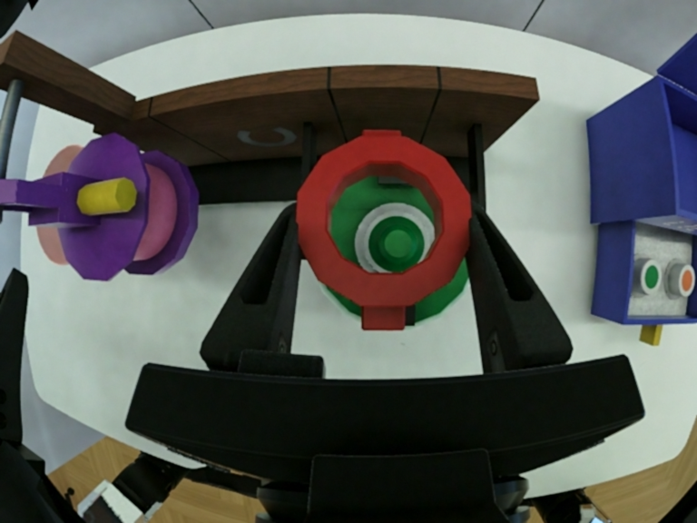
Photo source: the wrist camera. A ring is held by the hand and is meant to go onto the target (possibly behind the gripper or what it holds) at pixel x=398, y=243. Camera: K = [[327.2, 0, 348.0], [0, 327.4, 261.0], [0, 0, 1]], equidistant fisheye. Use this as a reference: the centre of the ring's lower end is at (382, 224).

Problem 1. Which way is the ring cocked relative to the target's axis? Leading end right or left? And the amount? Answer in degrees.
3° left
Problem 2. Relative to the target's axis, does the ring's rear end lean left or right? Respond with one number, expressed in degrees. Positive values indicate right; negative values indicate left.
3
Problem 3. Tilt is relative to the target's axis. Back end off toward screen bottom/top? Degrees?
Toward screen top, 10°
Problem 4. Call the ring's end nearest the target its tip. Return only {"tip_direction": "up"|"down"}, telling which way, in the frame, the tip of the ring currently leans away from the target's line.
{"tip_direction": "down"}
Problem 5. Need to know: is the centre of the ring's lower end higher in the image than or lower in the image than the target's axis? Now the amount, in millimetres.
7 mm higher
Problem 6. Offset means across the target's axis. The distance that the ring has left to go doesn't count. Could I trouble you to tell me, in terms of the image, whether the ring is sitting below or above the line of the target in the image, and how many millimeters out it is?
Above, 7 mm
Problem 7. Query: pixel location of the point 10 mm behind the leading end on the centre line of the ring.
(384, 217)
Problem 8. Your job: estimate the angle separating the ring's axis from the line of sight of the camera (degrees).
15
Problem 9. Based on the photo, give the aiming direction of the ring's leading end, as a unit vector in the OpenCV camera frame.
[0.04, 0.13, 0.99]
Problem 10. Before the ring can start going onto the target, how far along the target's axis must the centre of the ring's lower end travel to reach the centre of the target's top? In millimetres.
Can't tell exactly when looking along the axis: roughly 30 to 48 mm. A look from the side would help.
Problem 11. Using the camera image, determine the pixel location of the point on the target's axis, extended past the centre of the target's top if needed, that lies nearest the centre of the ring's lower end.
(404, 242)
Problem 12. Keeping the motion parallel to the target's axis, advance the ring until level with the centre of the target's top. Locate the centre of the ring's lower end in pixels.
(382, 230)
